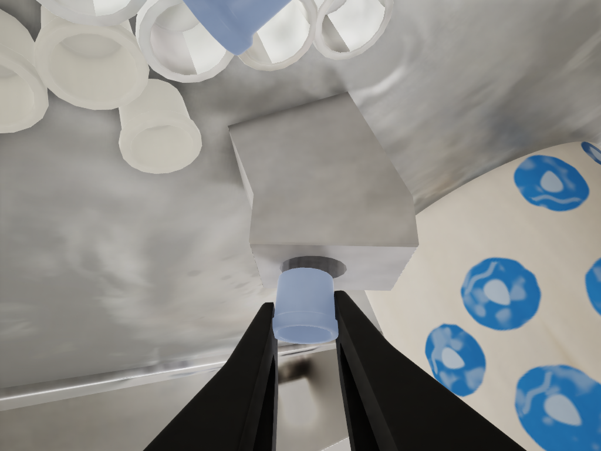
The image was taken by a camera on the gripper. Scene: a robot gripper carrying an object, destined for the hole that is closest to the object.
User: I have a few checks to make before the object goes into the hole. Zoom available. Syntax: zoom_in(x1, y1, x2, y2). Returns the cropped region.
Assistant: zoom_in(220, 210, 360, 350)
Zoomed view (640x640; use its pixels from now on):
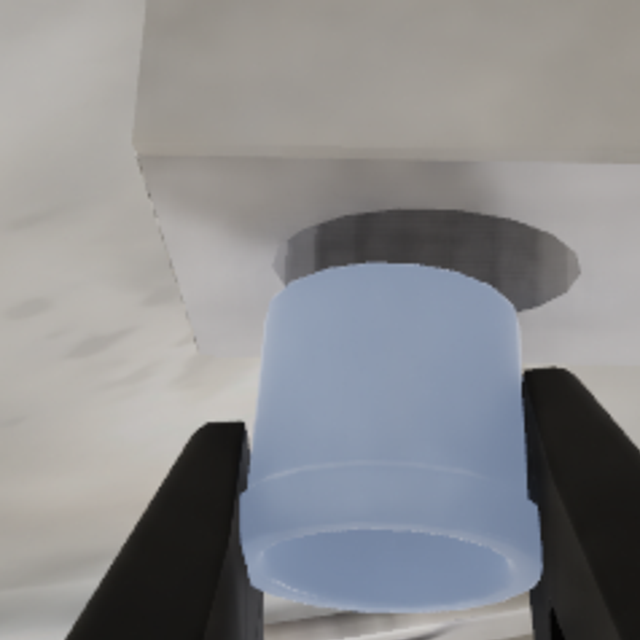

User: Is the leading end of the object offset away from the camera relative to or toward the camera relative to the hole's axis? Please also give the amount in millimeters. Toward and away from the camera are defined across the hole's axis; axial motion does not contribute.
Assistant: 0 mm

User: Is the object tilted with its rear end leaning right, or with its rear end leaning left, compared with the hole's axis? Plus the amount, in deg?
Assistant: 0 degrees

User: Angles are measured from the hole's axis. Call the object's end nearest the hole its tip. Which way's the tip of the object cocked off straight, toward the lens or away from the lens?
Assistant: Away

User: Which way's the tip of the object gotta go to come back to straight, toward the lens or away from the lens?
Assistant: Toward

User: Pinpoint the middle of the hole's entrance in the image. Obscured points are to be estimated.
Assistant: [426, 269]

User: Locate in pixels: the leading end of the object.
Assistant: [392, 315]

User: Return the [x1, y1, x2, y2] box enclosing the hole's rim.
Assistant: [272, 209, 581, 322]

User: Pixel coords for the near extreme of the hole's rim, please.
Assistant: [428, 208]

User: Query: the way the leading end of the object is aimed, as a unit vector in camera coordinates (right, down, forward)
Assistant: [0.03, -0.84, 0.54]

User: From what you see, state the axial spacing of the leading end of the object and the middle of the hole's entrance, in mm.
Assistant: 3 mm

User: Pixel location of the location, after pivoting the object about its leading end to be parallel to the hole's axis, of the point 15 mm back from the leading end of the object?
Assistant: [386, 543]

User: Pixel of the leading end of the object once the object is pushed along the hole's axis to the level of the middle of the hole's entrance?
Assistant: [393, 268]
